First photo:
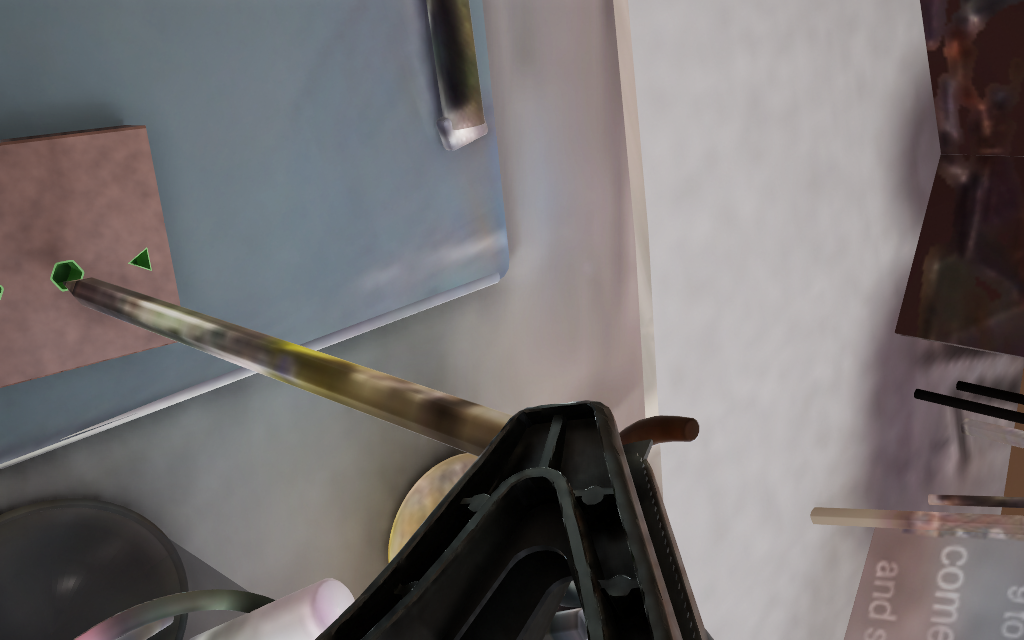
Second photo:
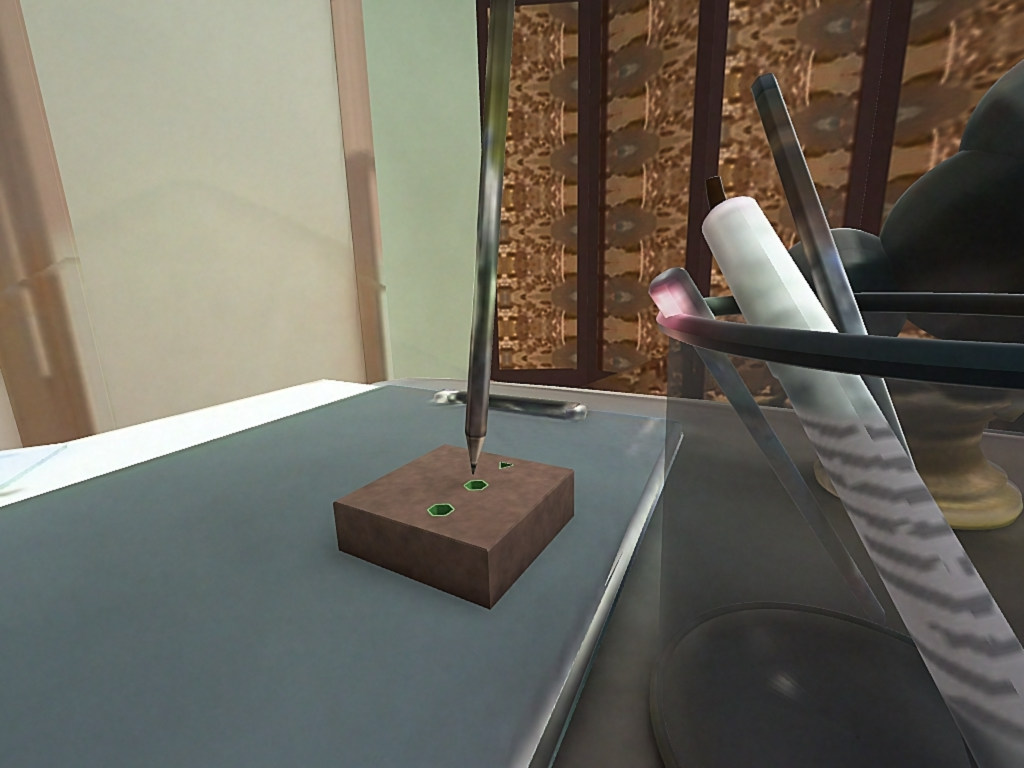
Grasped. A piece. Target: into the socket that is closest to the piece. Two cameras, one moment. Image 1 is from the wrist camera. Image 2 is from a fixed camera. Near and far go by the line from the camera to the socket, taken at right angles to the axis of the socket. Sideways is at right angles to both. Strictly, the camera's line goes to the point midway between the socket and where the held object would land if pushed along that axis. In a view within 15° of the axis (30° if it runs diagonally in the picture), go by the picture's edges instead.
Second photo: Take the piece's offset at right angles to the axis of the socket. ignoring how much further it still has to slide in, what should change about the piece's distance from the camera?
make it farther
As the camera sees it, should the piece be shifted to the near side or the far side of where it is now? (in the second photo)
the far side
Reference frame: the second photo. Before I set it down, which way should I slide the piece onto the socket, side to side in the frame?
Right
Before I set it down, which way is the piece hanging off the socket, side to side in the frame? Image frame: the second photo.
Left
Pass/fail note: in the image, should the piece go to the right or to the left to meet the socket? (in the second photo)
To the right
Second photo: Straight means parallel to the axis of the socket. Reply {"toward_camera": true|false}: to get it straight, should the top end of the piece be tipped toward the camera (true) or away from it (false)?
{"toward_camera": true}
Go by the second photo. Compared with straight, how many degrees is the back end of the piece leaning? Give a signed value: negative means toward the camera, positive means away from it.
+5°
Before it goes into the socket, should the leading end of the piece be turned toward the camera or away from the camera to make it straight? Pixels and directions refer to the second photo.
away
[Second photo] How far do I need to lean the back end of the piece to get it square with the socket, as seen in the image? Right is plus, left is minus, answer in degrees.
-6°
